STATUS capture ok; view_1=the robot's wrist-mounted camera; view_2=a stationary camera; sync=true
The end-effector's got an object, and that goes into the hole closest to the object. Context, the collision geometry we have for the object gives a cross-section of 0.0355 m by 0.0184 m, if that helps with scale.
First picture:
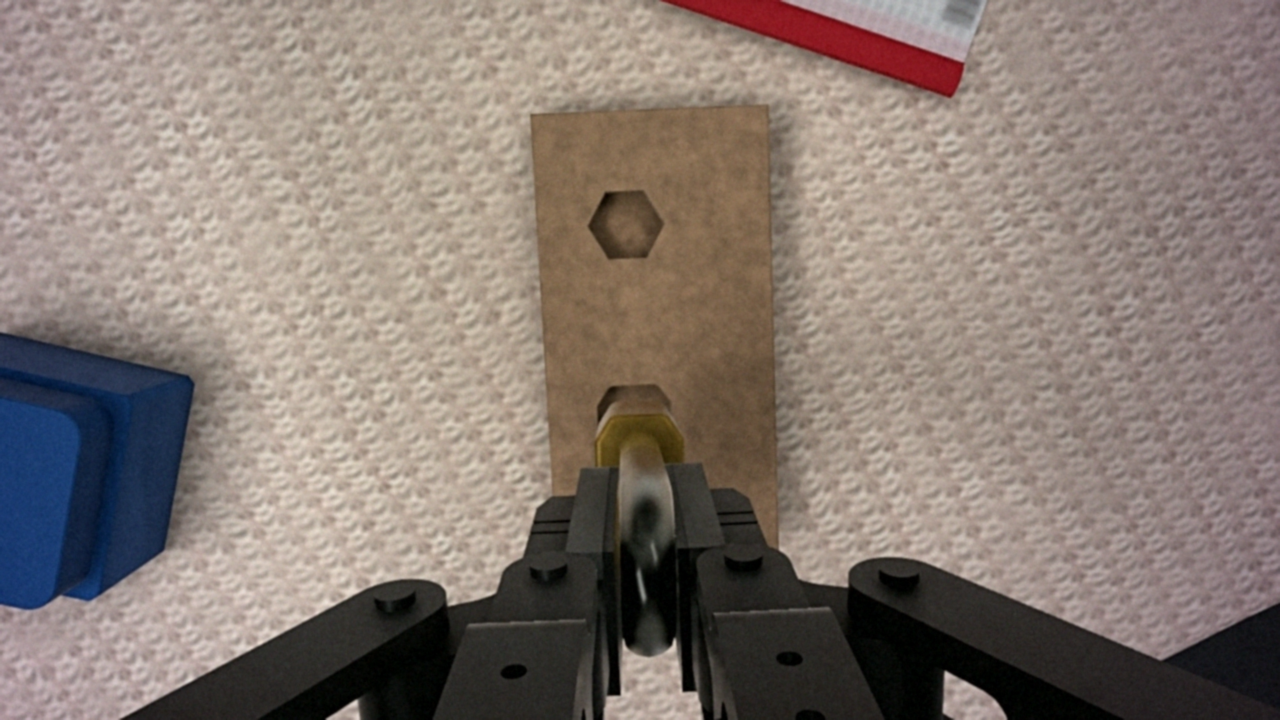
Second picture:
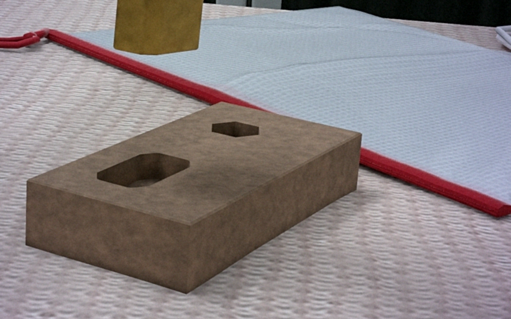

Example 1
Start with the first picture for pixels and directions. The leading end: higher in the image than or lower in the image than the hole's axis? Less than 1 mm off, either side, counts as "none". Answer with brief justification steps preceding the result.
Leading end at [638, 475], hole at [636, 451]
Gap along the axis ≈ 42.9 mm
Pushed straight in, it lands at [634, 435]
Its miss has a component of 15.6 px up in the image
Scale that way ≈ 3.41 px/mm
Offset = 15.6 / 3.41 = 4.6 mm
=> Higher

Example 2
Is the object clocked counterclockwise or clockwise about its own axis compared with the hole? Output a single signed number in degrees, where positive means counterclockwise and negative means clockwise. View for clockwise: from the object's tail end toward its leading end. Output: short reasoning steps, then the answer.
Across its leading end, its midline runs from [599, 475] to [676, 474]
Matched to the hole, that would run from [600, 476] to [676, 473]
So it's rolled about 1° clockwise
=> -1

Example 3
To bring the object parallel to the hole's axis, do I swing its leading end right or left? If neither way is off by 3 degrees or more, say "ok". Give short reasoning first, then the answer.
Leading end at [638, 475]
50 mm back along its center line: [642, 521]
If it were straight, that would be at [646, 546]
The difference has a component of 3.1 px left
At about 5.47 px/mm, that's 3.1 / 5.47 = 0.6 mm
Its tail end leans asin(0.6 / 50) = 1° that way, so its leading end points right
=> ok

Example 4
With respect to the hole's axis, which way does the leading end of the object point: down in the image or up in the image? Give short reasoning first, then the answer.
Leading end at [638, 475]
50 mm back along its center line: [642, 521]
If it were straight, that would be at [646, 546]
The difference has a component of 25.2 px up in the image
At about 5.27 px/mm, that's 25.2 / 5.27 = 4.8 mm
Its tail end leans asin(4.8 / 50) = 6° that way, so its leading end points down in the image
=> Down

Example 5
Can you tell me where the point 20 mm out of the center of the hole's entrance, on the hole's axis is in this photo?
[638, 468]

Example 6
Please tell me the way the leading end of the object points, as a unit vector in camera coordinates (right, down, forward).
[-0.02, -0.04, 1.00]

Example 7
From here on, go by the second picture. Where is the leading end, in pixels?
[156, 48]

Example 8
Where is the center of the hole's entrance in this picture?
[144, 169]

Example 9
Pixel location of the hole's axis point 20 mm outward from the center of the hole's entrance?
[147, 115]

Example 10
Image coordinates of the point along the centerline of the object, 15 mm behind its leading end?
[160, 5]

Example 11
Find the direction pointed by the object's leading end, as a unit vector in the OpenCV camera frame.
[-0.11, 0.97, 0.23]

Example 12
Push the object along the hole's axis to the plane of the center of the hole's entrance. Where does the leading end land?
[150, 166]

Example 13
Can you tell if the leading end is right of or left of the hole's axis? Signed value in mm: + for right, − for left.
+2.2

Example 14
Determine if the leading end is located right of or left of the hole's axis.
Right
